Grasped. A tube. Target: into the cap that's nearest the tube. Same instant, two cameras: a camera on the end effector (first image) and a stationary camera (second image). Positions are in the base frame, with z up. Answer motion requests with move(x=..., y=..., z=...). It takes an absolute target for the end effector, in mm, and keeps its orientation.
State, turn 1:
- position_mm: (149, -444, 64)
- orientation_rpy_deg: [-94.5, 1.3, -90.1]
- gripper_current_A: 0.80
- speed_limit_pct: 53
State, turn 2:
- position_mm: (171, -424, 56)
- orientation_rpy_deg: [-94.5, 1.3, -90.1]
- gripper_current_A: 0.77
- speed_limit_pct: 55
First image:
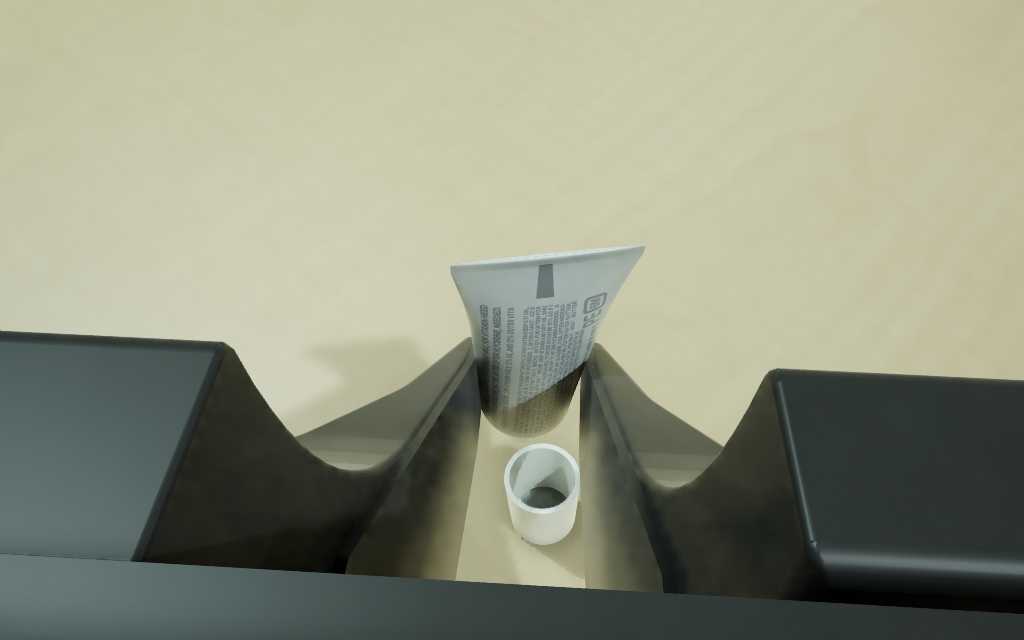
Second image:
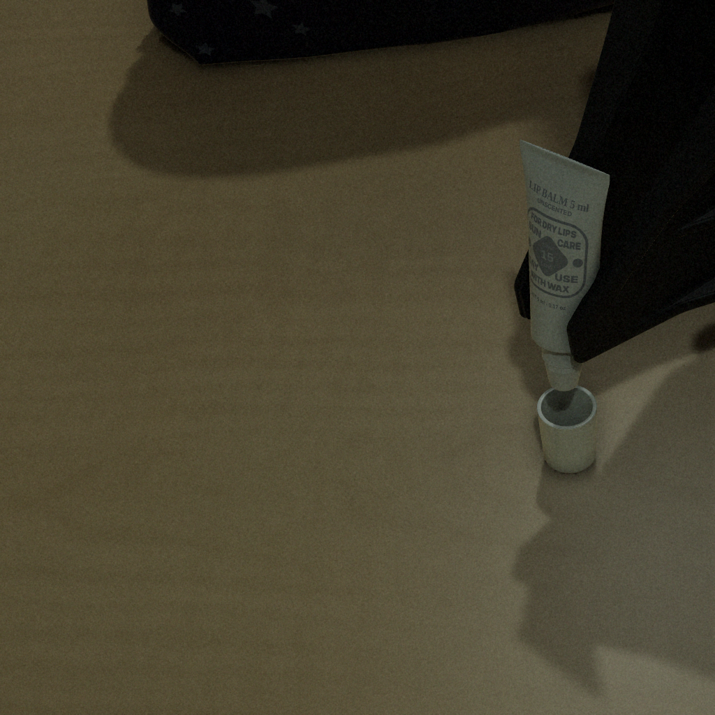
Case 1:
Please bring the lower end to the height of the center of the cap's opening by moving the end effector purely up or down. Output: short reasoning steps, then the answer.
Now at (171, -424, 56)
Move by (0, 0, -15)
x: 171 + 0 = 171
y: -424 + 0 = -424
z: 56 - 15 = 41
So: move(x=171, y=-424, z=41)
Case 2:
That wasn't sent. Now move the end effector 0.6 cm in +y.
move(x=171, y=-418, z=56)
